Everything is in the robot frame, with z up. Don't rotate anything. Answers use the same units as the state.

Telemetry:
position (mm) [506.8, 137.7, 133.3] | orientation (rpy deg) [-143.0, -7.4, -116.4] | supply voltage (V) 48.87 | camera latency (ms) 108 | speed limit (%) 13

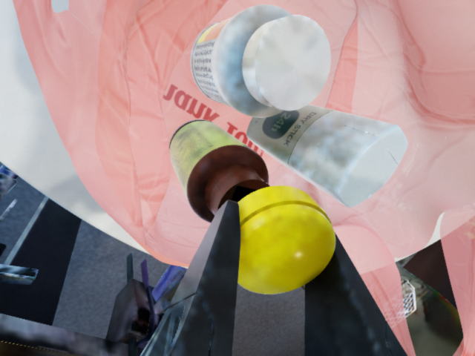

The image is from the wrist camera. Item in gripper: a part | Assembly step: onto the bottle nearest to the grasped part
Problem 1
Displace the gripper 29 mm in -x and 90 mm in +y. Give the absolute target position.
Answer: [477.8, 227.7, 133.3]

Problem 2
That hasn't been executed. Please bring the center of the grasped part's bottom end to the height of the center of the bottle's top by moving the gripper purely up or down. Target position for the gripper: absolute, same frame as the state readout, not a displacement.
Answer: [506.8, 137.7, 107.0]
